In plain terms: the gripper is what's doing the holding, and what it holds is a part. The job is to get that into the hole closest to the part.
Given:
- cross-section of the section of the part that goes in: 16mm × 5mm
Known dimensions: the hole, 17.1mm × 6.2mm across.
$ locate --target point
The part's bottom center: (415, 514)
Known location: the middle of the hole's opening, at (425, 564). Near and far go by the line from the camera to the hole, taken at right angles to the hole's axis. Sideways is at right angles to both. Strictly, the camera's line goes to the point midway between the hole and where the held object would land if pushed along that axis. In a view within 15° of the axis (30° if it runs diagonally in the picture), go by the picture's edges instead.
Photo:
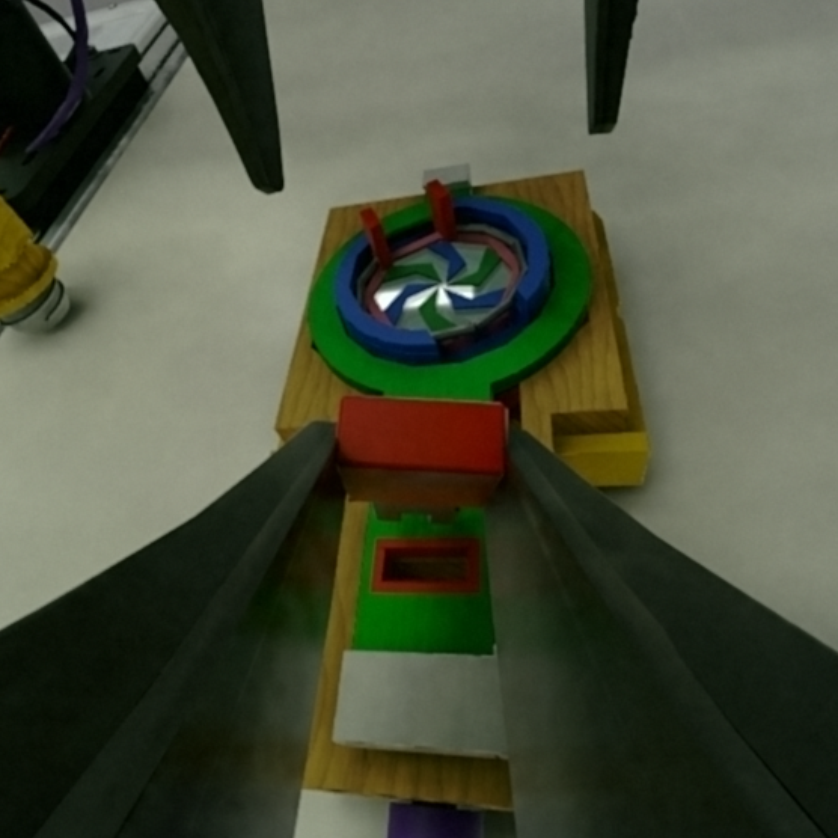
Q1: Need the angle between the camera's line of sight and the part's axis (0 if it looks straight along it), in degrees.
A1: 11

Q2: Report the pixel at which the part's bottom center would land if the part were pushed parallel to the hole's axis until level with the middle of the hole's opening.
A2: (419, 523)

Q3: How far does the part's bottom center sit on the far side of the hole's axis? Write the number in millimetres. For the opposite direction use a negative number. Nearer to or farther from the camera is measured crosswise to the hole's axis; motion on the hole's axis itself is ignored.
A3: 9.0

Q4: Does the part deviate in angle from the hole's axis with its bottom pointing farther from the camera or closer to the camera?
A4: farther

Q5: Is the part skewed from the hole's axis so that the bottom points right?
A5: no

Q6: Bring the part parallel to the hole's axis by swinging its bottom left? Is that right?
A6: no

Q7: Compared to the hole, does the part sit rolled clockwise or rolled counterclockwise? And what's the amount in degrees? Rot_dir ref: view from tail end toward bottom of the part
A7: 0°
